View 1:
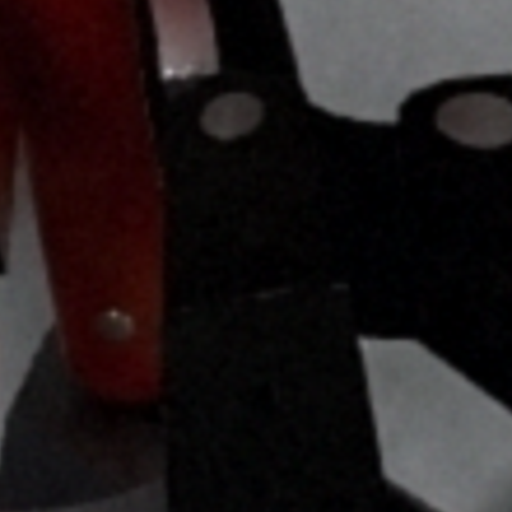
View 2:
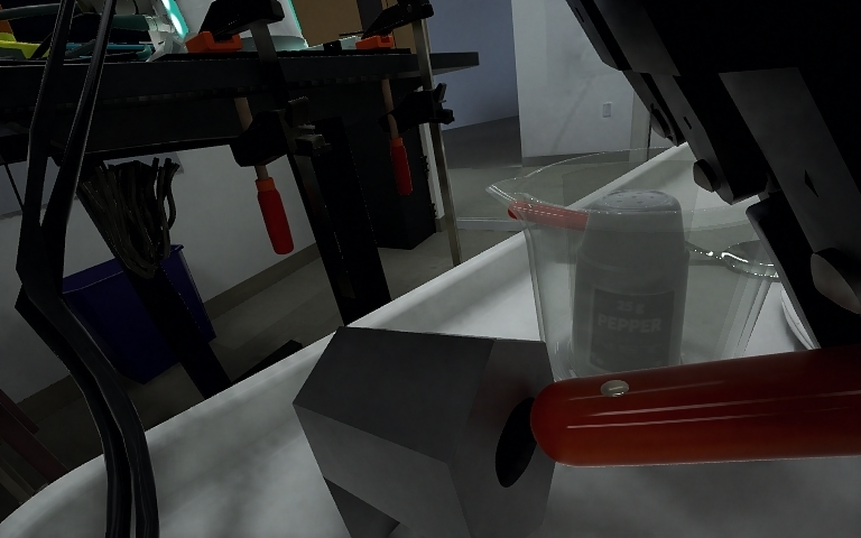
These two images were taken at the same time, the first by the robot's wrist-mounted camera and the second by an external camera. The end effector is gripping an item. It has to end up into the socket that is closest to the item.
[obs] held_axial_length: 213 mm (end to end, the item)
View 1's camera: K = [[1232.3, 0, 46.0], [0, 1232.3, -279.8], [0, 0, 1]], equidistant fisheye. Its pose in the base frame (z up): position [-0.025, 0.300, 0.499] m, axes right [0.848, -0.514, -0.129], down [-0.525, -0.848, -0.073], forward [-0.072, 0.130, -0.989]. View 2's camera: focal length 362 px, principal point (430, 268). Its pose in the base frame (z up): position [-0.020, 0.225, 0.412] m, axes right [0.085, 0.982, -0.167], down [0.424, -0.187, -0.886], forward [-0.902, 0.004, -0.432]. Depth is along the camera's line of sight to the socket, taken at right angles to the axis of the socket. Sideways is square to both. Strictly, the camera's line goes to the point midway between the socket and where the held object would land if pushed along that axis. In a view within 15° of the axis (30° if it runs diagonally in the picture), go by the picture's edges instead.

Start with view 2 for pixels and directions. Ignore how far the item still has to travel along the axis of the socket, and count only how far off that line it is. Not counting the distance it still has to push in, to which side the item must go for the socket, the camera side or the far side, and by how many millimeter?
To the camera side, 2 mm.

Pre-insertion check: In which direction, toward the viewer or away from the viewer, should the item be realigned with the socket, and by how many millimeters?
Toward the viewer, 2 mm

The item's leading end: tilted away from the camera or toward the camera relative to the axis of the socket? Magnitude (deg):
Toward, 6.4°

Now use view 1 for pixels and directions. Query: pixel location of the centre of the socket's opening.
(168, 396)

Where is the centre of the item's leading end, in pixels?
(141, 389)

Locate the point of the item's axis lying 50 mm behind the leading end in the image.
(78, 62)

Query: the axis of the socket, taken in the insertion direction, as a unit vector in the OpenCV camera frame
[-0.14, 0.98, 0.16]

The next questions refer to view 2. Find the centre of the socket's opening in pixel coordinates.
(520, 439)

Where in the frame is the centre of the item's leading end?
(532, 422)

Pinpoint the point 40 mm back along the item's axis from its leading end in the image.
(801, 401)

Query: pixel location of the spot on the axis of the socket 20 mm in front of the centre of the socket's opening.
(637, 472)

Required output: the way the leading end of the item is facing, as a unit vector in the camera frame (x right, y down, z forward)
[-0.84, 0.27, 0.46]

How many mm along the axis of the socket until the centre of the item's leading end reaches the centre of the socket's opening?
1 mm

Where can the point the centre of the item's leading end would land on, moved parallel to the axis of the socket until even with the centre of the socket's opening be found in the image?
(526, 421)

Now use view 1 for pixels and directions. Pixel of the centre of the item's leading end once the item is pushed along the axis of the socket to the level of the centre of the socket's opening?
(140, 395)

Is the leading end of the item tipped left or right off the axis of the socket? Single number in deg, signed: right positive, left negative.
16.6
